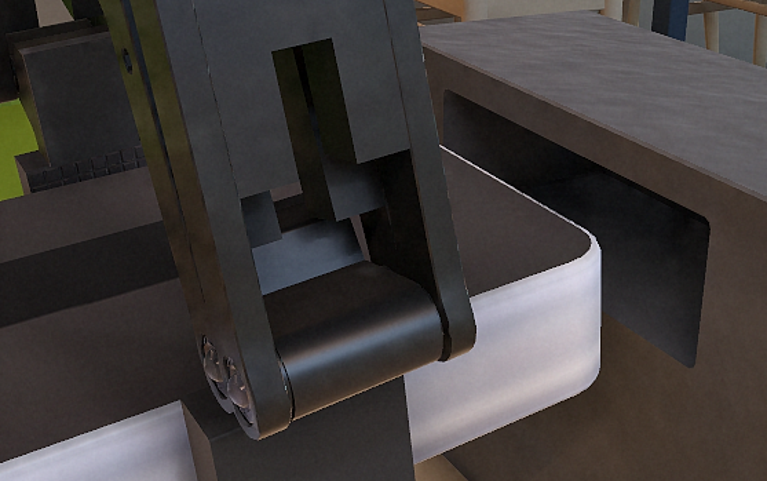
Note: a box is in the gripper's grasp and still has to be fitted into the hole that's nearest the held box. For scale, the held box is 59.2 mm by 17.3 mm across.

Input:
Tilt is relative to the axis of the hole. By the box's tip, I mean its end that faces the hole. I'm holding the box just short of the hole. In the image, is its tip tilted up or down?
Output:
Up
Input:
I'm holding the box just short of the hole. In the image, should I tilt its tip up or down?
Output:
Down
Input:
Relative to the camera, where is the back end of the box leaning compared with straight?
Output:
Away from the camera
